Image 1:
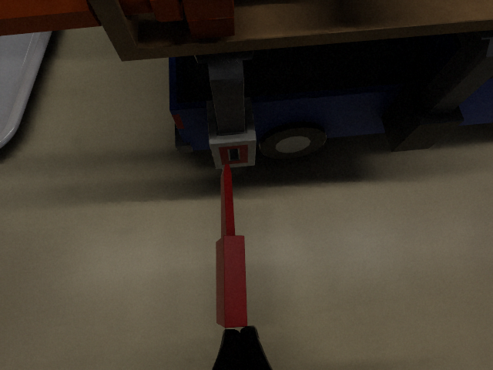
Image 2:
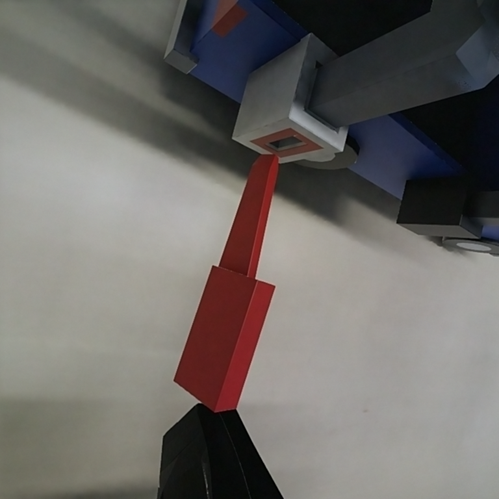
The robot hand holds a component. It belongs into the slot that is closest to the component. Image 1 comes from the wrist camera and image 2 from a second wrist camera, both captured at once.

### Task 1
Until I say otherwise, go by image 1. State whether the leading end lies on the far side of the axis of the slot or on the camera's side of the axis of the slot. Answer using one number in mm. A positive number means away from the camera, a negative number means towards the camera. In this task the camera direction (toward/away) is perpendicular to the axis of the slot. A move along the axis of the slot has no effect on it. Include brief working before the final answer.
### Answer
Image 1: leading end at (225, 166), slot at (234, 155)
Image 2: leading end at (269, 155), slot at (285, 144)
Let g be the gap along the axis, d the offset away from image 1's camera, and s the offset to the right in image 1
s ≈ -4.6 mm
In image 1 it looks 5.1 mm out along the axis: 0.91 g + 0.42 d + 0.01 s = 5.1
In image 2 it looks -3.6 mm across the axis (right is positive): -0.59 d + 0.81 s = -3.6
Solving: g = 5.8 mm, d = -0.2 mm
=> -0.2
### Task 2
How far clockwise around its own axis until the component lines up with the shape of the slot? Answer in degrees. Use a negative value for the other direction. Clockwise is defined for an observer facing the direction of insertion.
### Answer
-16
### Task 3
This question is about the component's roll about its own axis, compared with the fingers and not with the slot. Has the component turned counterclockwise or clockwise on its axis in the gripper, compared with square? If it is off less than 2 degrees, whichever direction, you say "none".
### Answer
clockwise
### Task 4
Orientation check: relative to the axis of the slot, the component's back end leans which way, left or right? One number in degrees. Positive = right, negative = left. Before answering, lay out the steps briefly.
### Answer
Leading end at (225, 166)
50 mm back along its center line: (227, 269)
If it were straight, that would be at (234, 269)
The difference has a component of 6.6 px left
At about 2.24 px/mm, that's 6.6 / 2.24 = 2.9 mm
Its back end leans asin(2.9 / 50) = 3° that way, so its leading end points right
=> -3
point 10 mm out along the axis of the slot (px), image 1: (235, 173)
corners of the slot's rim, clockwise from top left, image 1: (228, 149), (238, 148), (239, 160), (229, 160)
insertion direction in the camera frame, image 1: [-0.10, -0.94, 0.32]
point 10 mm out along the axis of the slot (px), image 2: (276, 174)
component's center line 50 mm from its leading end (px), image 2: (217, 313)
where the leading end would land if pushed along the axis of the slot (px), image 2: (274, 137)
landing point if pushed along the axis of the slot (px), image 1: (225, 155)
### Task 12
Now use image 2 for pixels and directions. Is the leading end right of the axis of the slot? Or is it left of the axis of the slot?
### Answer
left
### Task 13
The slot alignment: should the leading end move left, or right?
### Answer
right
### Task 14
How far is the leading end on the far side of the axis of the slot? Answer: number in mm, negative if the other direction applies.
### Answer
-2.7
